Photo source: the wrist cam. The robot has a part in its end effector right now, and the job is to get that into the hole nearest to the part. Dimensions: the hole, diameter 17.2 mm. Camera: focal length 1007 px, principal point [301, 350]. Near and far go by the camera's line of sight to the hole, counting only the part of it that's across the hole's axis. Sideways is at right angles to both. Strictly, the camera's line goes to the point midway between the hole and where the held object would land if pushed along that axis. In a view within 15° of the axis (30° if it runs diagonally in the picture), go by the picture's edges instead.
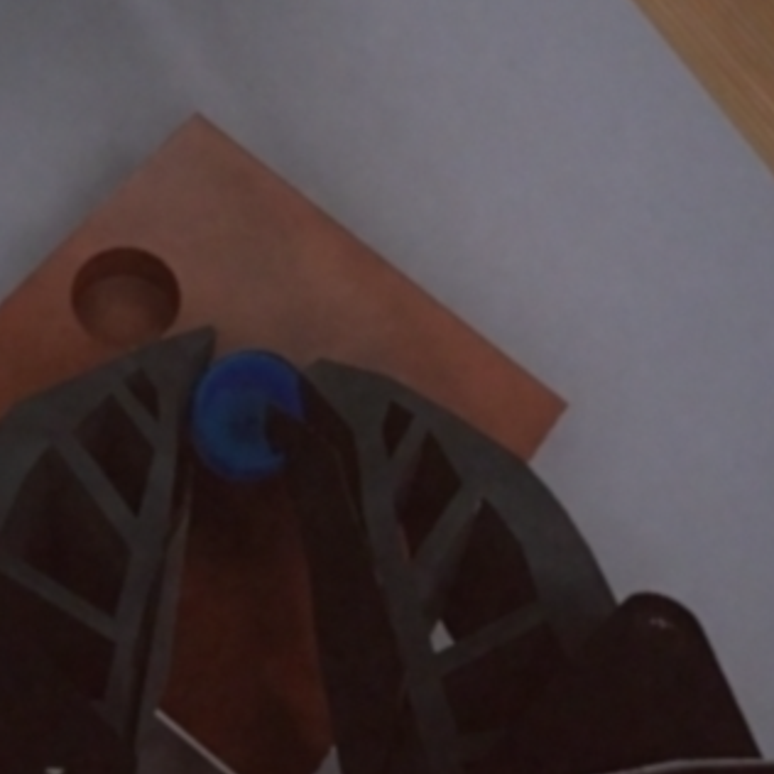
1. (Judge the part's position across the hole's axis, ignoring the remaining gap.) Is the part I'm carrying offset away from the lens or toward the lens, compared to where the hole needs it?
It's offset toward the lens.
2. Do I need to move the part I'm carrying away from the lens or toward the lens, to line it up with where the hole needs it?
I need to move it away from the lens.
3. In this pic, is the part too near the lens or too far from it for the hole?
Too near
